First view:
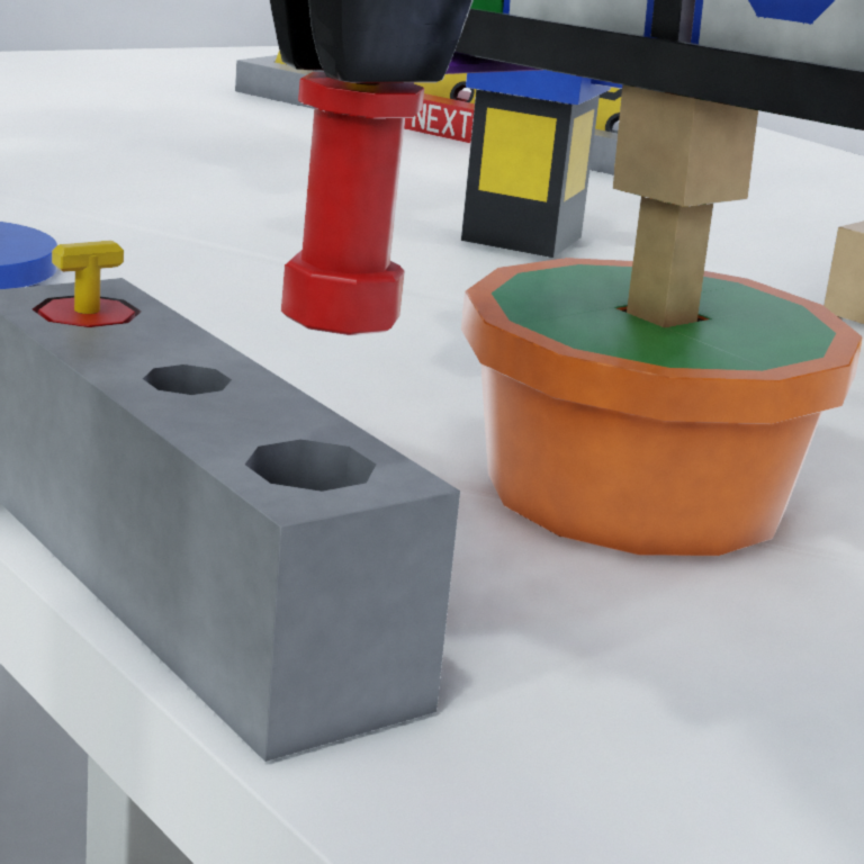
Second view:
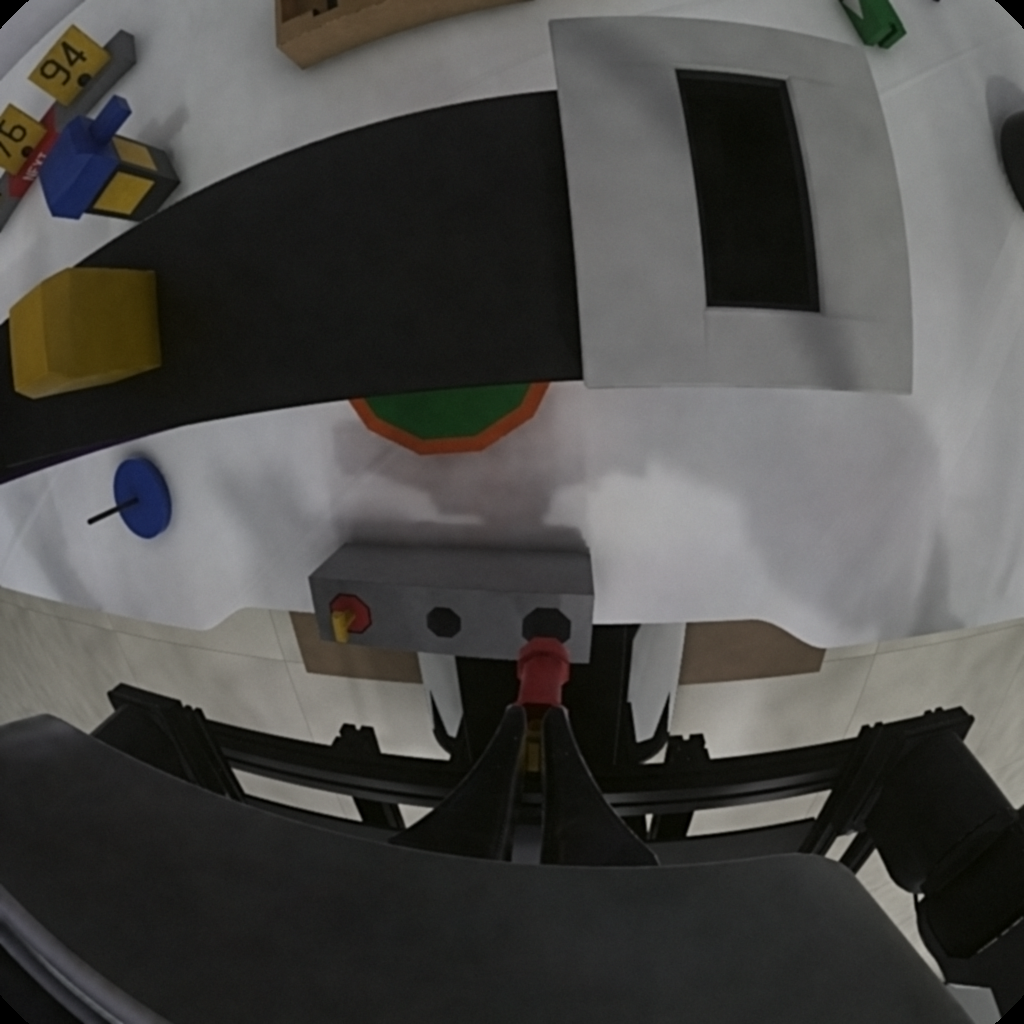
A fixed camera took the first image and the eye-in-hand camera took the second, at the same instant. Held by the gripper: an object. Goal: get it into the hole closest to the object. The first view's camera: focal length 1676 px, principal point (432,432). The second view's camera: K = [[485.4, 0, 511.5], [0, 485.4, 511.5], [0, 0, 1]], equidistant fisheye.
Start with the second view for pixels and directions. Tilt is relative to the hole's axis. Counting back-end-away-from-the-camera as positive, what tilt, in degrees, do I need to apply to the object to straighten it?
2 degrees

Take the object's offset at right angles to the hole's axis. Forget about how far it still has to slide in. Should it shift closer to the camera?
No

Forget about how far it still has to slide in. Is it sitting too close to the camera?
Yes
